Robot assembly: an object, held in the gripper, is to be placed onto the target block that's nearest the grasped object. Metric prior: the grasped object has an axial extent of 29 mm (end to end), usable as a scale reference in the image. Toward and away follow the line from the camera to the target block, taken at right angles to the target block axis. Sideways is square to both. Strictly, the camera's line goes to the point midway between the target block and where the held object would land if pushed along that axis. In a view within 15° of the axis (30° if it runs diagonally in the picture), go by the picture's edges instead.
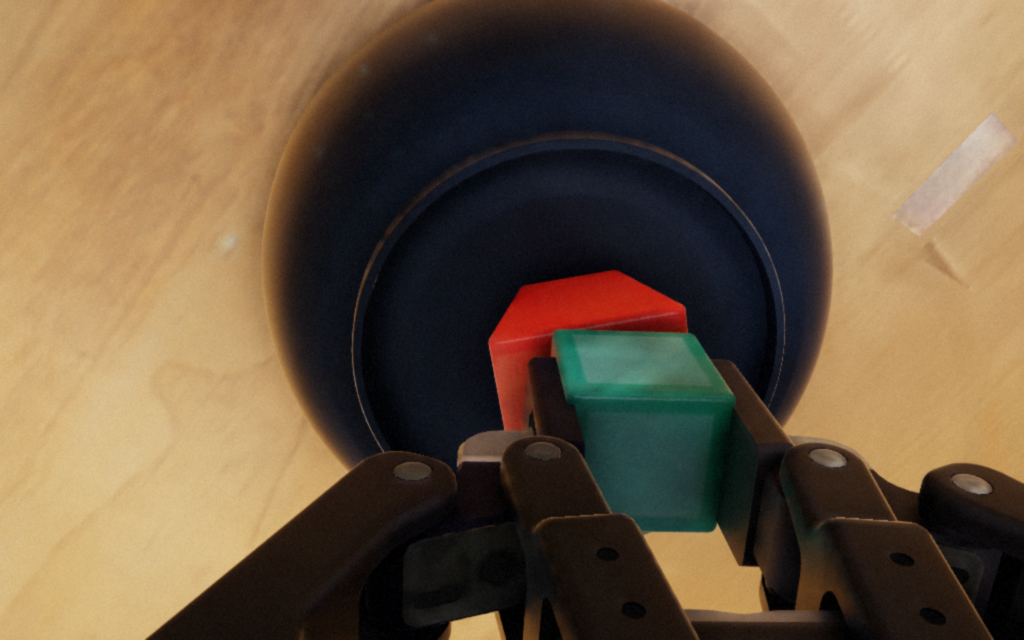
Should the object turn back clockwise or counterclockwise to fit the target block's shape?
counterclockwise
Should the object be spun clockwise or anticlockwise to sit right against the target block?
anticlockwise
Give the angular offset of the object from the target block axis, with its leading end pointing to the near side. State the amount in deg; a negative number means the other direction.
-1
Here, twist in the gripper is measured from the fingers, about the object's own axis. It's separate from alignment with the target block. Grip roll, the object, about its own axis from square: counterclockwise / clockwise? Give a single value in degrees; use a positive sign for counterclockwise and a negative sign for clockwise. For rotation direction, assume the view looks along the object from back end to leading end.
1
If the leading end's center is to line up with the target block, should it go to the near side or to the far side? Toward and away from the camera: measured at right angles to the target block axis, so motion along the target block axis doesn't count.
Far side
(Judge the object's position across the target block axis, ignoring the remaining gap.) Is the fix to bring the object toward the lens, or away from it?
Away from the lens, 3 mm.
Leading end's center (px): (617, 392)
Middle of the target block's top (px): (599, 408)
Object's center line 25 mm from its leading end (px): (640, 453)
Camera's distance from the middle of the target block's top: 18.1 cm
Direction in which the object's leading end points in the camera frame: [-0.05, -0.35, 0.93]
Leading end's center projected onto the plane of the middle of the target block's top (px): (616, 387)
